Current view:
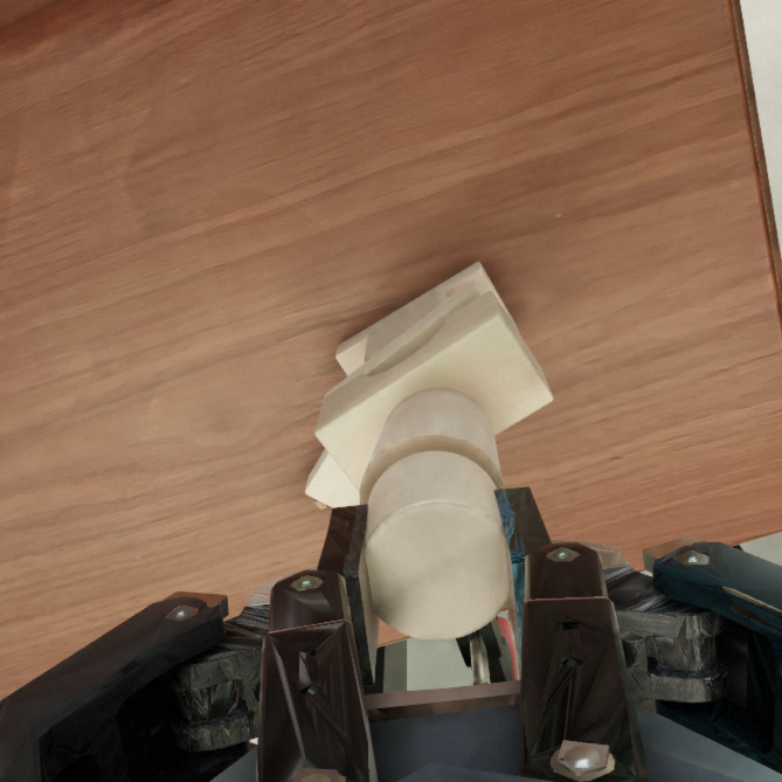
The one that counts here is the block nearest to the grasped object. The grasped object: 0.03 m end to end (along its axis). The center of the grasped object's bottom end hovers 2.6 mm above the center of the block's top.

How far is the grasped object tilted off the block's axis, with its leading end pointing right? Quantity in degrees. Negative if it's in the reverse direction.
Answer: -0.5
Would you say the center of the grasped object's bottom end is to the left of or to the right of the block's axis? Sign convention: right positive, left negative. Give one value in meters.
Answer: 0.000
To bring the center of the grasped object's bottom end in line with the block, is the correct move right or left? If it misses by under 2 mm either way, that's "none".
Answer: none
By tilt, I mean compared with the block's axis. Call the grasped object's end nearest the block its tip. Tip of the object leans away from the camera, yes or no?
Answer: Yes
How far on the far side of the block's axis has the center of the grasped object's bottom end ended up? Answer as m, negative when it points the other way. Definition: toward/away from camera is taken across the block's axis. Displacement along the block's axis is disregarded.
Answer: 0.002
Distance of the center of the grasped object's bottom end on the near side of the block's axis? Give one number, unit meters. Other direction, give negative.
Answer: -0.002
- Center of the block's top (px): (431, 500)
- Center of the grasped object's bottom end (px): (434, 513)
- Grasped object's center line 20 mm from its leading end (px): (436, 551)
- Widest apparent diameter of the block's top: 145 px
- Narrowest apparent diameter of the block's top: 129 px
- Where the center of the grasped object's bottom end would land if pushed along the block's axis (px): (433, 508)
